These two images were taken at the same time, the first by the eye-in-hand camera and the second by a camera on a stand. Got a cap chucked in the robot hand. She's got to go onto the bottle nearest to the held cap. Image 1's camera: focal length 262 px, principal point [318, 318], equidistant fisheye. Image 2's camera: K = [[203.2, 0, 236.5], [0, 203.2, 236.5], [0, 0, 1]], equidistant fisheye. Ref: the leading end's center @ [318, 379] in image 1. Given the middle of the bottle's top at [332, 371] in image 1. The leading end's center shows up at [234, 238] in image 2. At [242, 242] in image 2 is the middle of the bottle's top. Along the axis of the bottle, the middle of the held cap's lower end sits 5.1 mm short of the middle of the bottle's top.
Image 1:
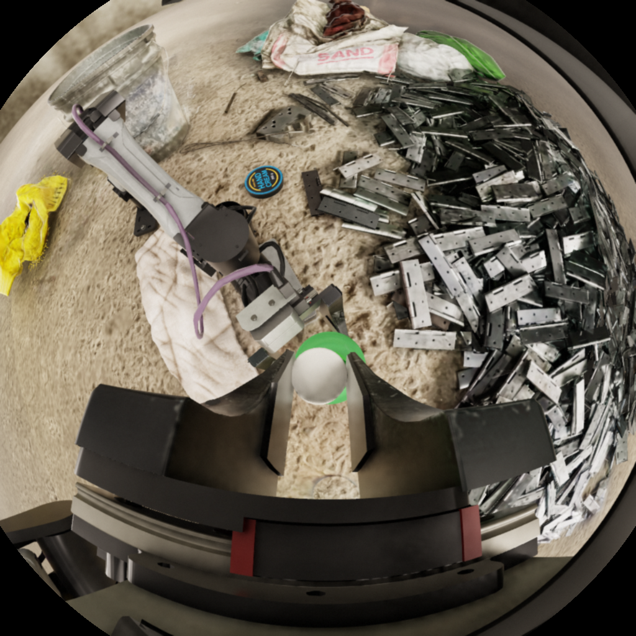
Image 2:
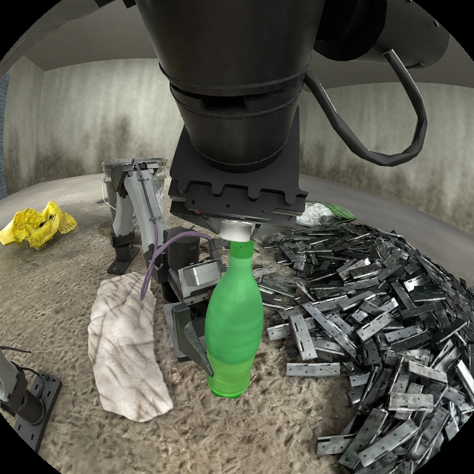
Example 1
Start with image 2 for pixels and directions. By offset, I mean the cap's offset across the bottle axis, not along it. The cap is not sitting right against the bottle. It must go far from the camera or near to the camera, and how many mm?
Far from the camera, by 4 mm.
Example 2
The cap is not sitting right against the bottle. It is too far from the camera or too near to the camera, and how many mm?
Too near to the camera, by 4 mm.
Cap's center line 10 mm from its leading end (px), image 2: [235, 228]
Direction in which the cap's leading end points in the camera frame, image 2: [-0.14, 0.98, 0.17]
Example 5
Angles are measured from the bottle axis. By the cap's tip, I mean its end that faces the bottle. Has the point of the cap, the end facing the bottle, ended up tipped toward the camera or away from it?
Toward the camera
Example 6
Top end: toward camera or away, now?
away
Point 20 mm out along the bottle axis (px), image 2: [244, 223]
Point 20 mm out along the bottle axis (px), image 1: [333, 373]
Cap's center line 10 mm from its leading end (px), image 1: [319, 376]
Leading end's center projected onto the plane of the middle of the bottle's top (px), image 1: [318, 378]
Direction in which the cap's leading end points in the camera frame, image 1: [-0.02, 0.39, 0.92]
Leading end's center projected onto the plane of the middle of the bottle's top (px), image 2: [233, 243]
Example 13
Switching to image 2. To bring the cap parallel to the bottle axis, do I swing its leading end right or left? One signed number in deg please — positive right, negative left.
+4
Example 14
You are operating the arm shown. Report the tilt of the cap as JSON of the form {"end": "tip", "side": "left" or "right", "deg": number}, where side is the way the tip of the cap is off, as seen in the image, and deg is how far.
{"end": "tip", "side": "left", "deg": 4}
